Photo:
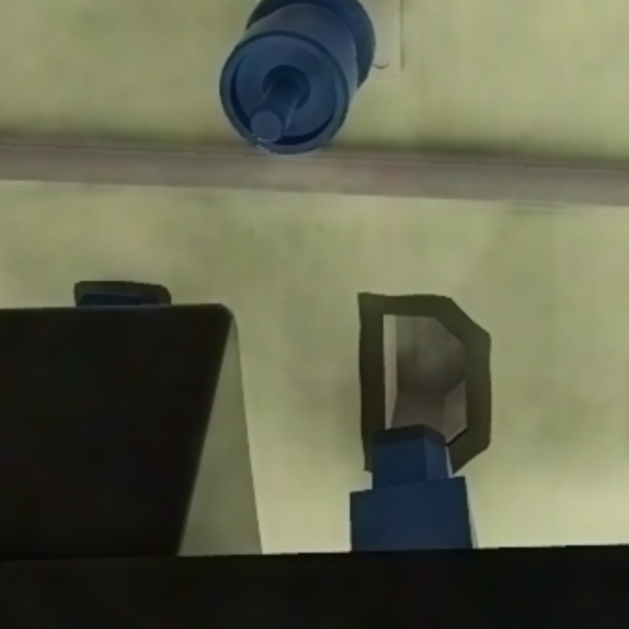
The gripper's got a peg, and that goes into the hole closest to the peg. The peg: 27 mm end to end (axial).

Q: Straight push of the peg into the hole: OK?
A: Not yet. Tilt the peg's rear end 10 degrees to the left and 6 degrees nearer to the camera, pivoting on its leading end. Move the peg 1.1 mm to the left and 5.6 mm nearer to the camera. Then guide it straight in.

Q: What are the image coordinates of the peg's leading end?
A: (418, 483)

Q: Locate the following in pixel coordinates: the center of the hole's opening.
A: (424, 387)

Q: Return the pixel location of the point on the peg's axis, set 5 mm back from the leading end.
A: (420, 519)

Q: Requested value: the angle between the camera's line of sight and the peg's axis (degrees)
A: 45 degrees

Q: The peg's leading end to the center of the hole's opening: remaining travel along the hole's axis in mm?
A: 9.4 mm

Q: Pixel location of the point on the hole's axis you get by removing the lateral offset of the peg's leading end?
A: (416, 439)

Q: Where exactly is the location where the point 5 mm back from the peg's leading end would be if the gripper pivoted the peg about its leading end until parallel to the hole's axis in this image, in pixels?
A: (413, 515)

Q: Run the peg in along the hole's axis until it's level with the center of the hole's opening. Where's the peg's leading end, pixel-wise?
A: (427, 429)
